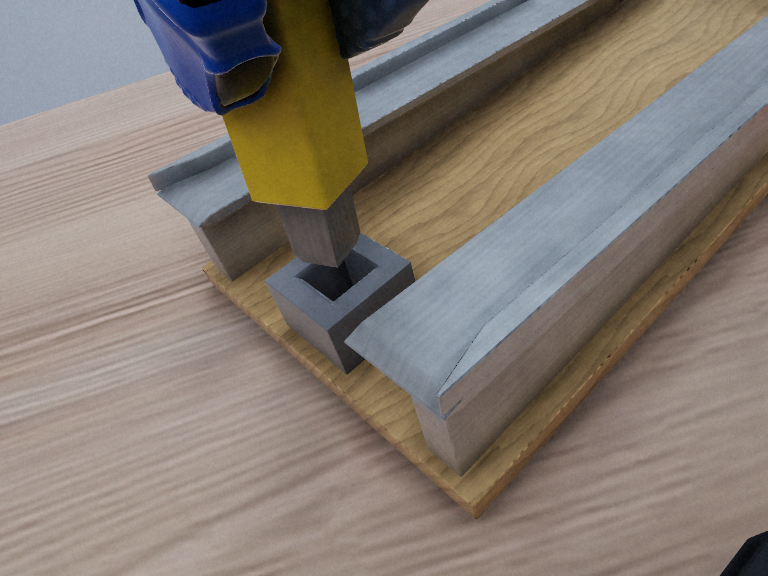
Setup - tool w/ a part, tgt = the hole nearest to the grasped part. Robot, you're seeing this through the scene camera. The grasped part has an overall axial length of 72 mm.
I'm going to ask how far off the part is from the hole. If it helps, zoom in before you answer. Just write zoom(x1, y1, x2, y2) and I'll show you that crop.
zoom(170, 30, 510, 370)
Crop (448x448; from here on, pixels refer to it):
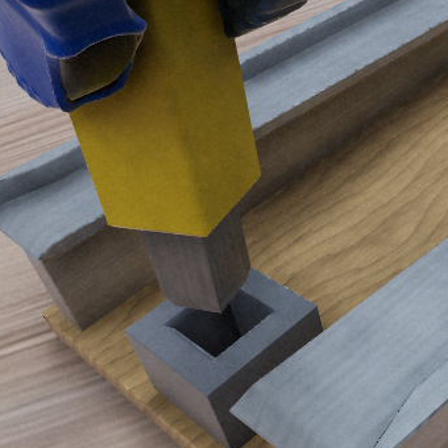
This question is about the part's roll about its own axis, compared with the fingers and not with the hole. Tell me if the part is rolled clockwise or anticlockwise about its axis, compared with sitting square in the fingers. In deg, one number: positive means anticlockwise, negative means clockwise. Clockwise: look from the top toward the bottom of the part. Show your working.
Across its bottom, its midline runs from [185, 290] to [237, 298]
Square in the fingers, that would run from [192, 284] to [230, 304]
So it's rolled about 22° anticlockwise
Answer: 22
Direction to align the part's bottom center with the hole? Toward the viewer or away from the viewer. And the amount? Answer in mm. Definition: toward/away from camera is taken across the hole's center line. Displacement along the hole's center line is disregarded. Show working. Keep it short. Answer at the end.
Bottom at [210, 294], hole at [218, 317]
Gap along the axis ≈ 10.5 mm
Pushed straight in, it lands at [226, 334]
Its miss has a component of 18.5 px toward the viewer
Scale that way ≈ 3.46 px/mm
Offset = 18.5 / 3.46 = 5.3 mm
Answer: away, 5.3 mm
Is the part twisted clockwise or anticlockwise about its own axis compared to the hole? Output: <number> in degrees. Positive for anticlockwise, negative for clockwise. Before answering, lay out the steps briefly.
Across its bottom, its midline runs from [185, 290] to [237, 298]
Matched to the hole, that would run from [193, 283] to [229, 305]
So it's rolled about 24° anticlockwise
Answer: 24
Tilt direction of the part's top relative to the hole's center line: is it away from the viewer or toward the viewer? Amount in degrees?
away, 5°
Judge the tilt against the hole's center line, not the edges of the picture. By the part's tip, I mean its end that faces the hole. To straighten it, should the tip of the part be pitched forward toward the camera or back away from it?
The tip should be pitched back away from the camera.
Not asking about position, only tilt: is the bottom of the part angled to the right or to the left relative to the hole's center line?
left
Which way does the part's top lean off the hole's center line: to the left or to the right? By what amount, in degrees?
right, 5°
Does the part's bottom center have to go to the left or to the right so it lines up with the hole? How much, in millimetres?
left, 0.3 mm
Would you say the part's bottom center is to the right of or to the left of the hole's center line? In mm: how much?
right, 0.3 mm
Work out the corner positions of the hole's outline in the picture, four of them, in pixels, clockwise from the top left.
[166, 324], [223, 281], [271, 311], [212, 358]
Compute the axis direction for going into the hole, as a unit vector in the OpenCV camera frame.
[0.21, 0.68, 0.70]
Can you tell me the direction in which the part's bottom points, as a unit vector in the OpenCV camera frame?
[0.16, 0.76, 0.63]
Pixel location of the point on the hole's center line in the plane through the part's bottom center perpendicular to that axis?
[202, 277]
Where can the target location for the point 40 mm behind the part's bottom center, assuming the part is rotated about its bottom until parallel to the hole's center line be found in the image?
[132, 89]
